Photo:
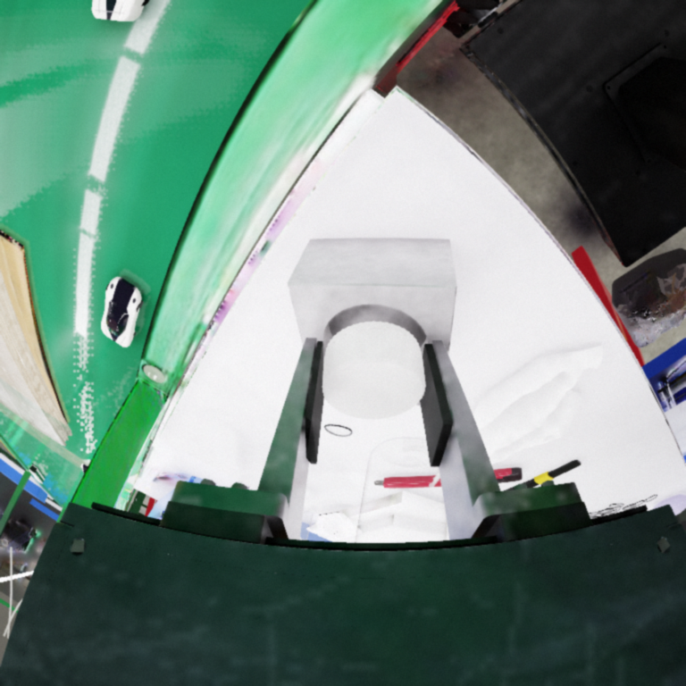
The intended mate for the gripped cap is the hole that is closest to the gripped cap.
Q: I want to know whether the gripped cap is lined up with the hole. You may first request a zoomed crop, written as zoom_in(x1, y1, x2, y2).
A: zoom_in(280, 260, 470, 450)
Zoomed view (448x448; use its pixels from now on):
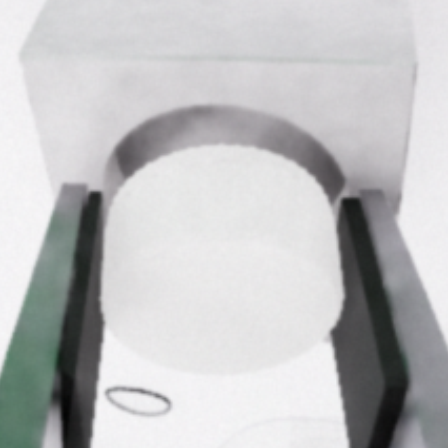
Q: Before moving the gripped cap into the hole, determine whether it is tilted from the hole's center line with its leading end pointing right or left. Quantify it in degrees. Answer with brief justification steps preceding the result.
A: Leading end at (220, 226)
10 mm back along its center line: (221, 272)
If it were straight, that would be at (213, 270)
The difference has a component of 8.5 px right
At about 6.16 px/mm, that's 8.5 / 6.16 = 1.4 mm
Its rear end leans asin(1.4 / 10) = 8° that way, so its leading end points left
So: left, 8 deg
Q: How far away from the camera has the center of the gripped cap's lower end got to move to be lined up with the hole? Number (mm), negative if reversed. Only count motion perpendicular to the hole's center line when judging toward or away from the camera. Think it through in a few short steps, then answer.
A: Leading end at (220, 226), hole at (224, 203)
Gap along the axis ≈ 3.4 mm
Pushed straight in, it lands at (222, 212)
Its miss has a component of 9.7 px away from the camera
Scale that way ≈ 4.09 px/mm
Offset = 9.7 / 4.09 = 2.4 mm
So: -2.4
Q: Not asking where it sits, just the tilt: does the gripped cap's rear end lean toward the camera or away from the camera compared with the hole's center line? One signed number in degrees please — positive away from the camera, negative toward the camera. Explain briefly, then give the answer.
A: Leading end at (220, 226)
10 mm back along its center line: (221, 272)
If it were straight, that would be at (213, 270)
The difference has a component of 0.9 px away from the camera
At about 3.99 px/mm, that's 0.9 / 3.99 = 0.2 mm
Its rear end leans asin(0.2 / 10) = 1° that way, so its leading end points toward the camera
So: +1
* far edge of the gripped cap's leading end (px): (209, 294)
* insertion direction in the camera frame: [0.17, -0.69, 0.70]
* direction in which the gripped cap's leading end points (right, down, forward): [0.03, -0.72, 0.69]
